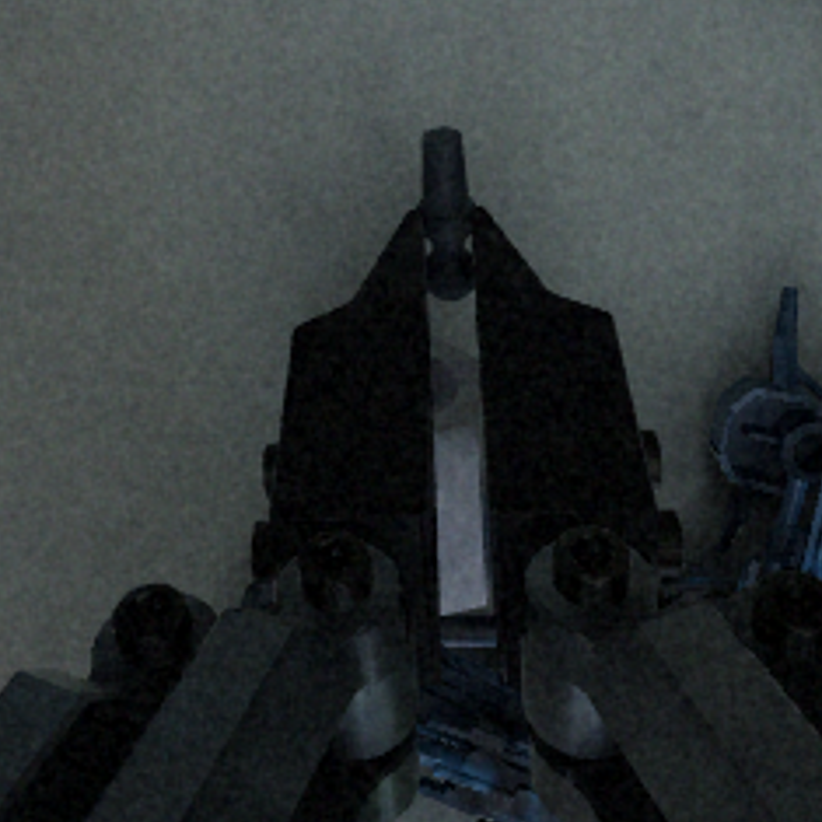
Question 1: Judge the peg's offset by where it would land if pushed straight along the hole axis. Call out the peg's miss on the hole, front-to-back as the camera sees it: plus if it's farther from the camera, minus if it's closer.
+3 mm
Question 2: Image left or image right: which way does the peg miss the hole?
Image right
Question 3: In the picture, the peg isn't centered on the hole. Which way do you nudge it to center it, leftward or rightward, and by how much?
Leftward, 6 mm
